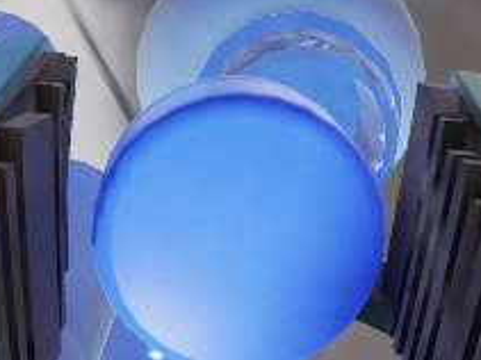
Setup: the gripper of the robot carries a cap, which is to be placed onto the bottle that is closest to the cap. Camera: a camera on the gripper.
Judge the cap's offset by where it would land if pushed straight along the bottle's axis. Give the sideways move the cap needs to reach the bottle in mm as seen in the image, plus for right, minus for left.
+9.1 mm
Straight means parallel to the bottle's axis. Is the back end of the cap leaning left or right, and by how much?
Right, 4°
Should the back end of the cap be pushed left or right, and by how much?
Left, 4°
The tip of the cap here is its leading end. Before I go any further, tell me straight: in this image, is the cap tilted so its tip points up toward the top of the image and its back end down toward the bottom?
No
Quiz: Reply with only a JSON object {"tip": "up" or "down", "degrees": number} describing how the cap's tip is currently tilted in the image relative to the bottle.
{"tip": "down", "degrees": 3}
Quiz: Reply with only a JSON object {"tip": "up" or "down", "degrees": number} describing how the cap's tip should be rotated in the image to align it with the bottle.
{"tip": "up", "degrees": 3}
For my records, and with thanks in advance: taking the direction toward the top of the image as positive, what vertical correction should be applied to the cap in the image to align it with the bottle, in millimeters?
+4.0 mm
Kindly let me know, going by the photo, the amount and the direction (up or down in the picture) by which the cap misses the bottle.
Down, 4.0 mm
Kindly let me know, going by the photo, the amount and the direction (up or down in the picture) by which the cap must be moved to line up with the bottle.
Up, 4.0 mm
